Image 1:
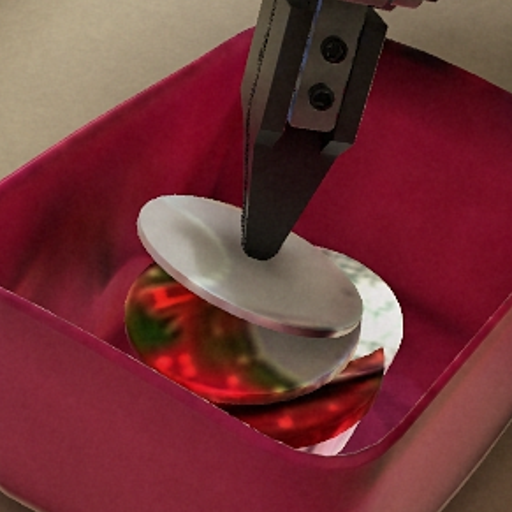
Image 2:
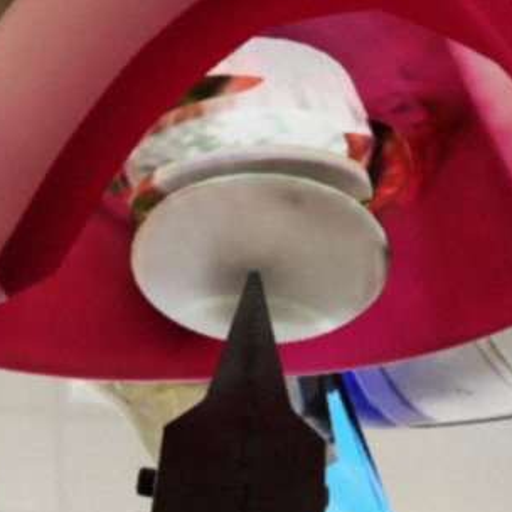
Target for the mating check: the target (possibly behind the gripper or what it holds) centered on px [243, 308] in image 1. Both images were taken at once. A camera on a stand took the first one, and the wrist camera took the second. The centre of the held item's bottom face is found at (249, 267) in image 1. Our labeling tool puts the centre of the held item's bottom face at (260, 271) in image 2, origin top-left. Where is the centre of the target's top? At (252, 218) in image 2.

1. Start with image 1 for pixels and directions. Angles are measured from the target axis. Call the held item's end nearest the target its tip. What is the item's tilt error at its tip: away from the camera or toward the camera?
The tip is off by 15° toward the camera.
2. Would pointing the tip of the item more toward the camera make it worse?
Yes
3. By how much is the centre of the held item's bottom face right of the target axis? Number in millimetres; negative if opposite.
0.8
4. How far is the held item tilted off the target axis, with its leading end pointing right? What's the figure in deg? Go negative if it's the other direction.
-21
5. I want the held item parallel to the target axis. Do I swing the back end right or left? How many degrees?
left, 21°
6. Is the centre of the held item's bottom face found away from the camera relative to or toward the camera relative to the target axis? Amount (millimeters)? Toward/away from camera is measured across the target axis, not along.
toward, 0.3 mm
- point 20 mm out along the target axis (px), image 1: (247, 238)
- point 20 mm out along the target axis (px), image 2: (261, 308)
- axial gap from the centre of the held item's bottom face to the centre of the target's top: 12.2 mm
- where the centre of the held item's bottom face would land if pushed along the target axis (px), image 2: (254, 217)
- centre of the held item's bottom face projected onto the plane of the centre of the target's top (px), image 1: (246, 309)
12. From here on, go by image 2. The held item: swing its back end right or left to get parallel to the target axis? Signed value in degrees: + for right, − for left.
6
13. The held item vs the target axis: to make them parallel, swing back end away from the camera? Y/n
yes
